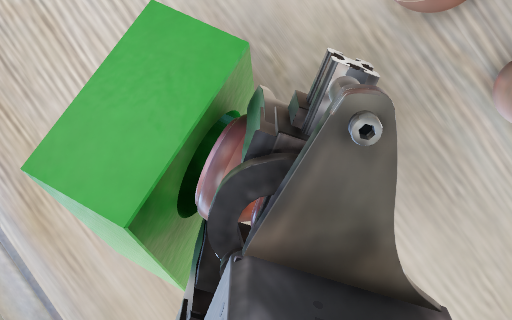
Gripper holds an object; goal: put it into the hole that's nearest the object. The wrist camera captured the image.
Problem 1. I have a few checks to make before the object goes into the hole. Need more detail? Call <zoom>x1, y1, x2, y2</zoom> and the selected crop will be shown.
<zoom>110, 60, 370, 320</zoom>
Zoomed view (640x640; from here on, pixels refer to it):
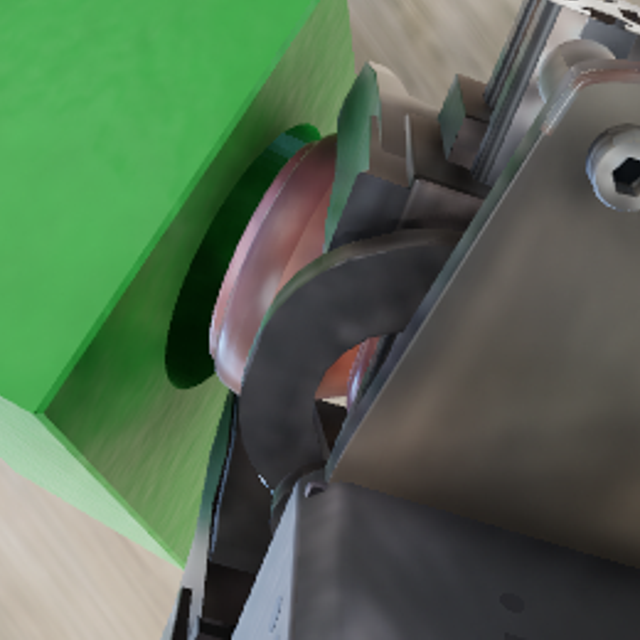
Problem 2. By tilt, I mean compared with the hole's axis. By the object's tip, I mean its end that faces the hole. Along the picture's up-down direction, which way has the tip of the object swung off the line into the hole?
Downward
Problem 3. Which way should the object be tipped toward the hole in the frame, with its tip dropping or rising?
rising
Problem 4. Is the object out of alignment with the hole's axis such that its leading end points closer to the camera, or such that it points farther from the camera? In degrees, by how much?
4.5 degrees closer
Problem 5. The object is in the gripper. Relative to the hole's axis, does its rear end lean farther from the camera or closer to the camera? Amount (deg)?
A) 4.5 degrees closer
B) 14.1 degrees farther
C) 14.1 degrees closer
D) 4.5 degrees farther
D
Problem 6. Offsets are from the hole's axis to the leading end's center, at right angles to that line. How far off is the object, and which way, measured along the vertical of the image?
2 mm toward the top
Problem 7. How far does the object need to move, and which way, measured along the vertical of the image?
2 mm toward the bottom
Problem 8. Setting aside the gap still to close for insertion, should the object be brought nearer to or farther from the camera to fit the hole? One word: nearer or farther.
farther
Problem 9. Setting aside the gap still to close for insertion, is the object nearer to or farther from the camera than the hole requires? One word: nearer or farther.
nearer
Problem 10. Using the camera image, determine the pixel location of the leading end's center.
(266, 250)
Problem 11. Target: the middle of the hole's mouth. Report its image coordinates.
(248, 258)
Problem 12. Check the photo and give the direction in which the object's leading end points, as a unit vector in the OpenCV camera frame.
[-0.89, -0.42, 0.16]
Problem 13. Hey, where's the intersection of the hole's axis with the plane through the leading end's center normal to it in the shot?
(270, 269)
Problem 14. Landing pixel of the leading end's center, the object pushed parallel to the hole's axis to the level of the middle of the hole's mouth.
(244, 238)
